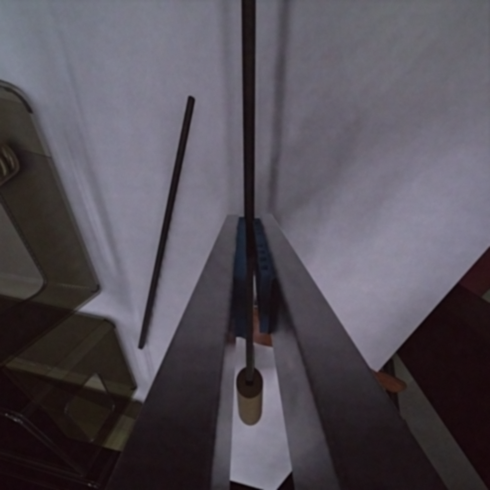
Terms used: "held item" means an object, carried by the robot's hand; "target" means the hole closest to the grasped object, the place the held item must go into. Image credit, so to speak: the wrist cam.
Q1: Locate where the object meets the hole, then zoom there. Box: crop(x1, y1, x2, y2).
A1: crop(200, 310, 300, 410)
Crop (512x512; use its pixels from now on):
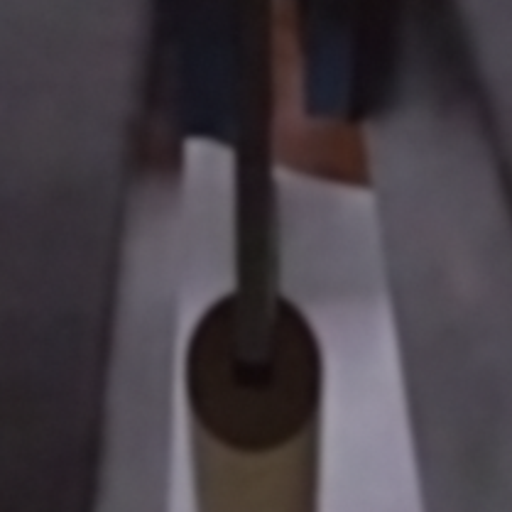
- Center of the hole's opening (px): (253, 363)
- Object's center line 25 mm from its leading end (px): (254, 252)
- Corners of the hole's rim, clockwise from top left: (235, 338), (274, 342), (272, 390), (230, 386)
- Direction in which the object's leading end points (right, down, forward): [0.01, 0.90, 0.44]
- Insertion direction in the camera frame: [0.02, 0.90, 0.43]
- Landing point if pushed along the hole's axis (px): (255, 348)
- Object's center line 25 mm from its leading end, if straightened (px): (252, 249)
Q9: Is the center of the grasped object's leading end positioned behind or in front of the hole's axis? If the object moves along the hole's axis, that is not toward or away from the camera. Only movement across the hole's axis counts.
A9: Behind
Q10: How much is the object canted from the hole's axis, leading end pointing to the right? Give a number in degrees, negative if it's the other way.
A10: -1
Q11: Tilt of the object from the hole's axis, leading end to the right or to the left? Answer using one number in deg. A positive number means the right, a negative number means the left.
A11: -1
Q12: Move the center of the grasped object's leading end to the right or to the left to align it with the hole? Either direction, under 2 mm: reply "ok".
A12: ok
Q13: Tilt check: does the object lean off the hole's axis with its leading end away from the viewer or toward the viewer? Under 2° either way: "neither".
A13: neither
